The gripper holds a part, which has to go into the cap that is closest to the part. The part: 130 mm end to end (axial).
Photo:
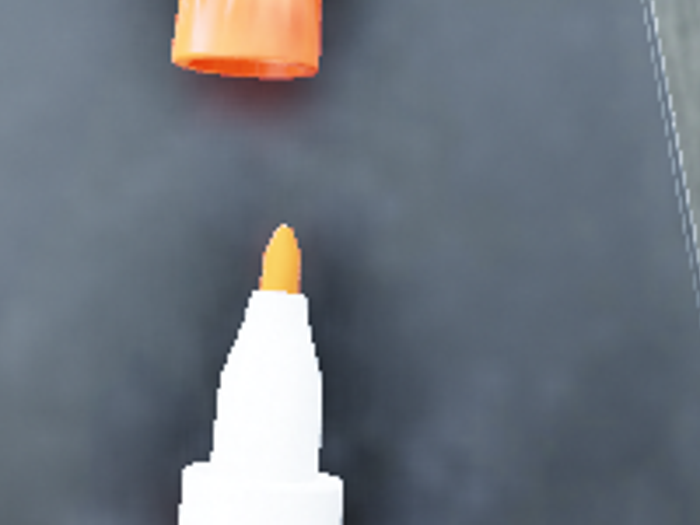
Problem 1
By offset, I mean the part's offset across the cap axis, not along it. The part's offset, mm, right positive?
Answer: 5.2 mm
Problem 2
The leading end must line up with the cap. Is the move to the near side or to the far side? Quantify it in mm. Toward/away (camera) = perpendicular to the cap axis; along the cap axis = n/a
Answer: Unclear from this view: somewhere between 11.0 mm to the near side and 0.0 mm. A closer look or another angle would help.
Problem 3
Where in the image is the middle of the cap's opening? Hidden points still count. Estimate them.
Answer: [244, 67]
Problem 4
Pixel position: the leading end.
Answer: [285, 224]
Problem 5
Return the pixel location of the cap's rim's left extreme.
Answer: [186, 63]
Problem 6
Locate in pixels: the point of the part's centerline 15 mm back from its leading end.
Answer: [272, 372]
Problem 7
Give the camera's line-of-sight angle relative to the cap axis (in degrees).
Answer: 82
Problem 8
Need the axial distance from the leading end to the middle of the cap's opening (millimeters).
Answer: 15.0
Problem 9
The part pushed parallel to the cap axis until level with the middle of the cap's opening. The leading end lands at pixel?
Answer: [296, 76]
